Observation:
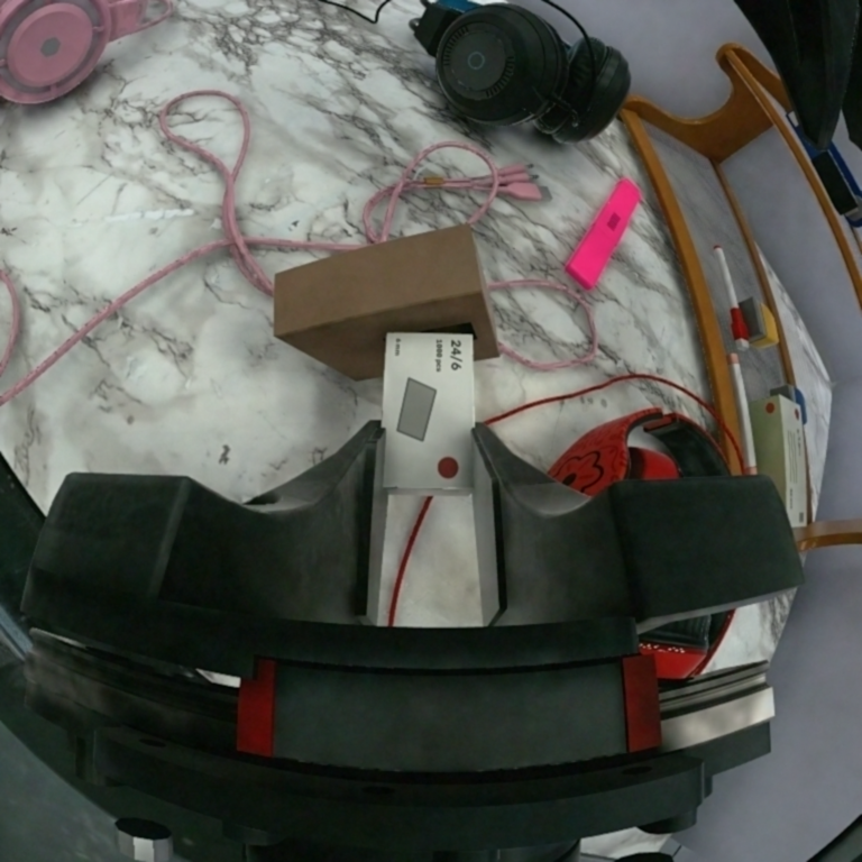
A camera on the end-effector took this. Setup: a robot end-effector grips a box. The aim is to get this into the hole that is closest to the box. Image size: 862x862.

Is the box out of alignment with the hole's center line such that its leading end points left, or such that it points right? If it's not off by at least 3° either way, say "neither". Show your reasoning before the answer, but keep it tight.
Leading end at (429, 343)
50 mm back along its center line: (426, 478)
If it were straight, that would be at (444, 480)
The difference has a component of 17.0 px left
At about 2.95 px/mm, that's 17.0 / 2.95 = 5.8 mm
Its back end leans asin(5.8 / 50) = 7° that way, so its leading end points right
So: right

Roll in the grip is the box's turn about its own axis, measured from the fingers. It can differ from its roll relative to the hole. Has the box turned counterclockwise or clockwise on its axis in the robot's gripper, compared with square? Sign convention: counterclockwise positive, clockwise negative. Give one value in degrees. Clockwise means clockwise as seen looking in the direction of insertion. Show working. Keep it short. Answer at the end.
Across its leading end, its midline runs from (388, 342) to (470, 344)
Square in the fingers, that would run from (388, 343) to (470, 343)
So it's rolled about 2° clockwise
So: -2

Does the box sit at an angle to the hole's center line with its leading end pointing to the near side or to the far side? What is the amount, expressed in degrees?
far side, 9°

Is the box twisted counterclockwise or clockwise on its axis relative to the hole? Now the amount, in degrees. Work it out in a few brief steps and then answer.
Across its leading end, its midline runs from (388, 342) to (470, 344)
Matched to the hole, that would run from (390, 347) to (470, 339)
So it's rolled about 15° clockwise
So: clockwise, 15°

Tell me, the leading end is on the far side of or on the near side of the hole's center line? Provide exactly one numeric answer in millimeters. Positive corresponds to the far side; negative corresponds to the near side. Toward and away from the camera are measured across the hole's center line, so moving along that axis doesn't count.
-10.5
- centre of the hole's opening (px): (431, 338)
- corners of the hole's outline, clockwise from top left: (381, 338), (470, 322), (477, 339), (397, 353)
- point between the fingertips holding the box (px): (426, 415)
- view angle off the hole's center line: 70°
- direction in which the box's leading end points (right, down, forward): [0.02, -0.96, 0.29]
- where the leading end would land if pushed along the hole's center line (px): (427, 329)
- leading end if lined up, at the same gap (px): (433, 352)
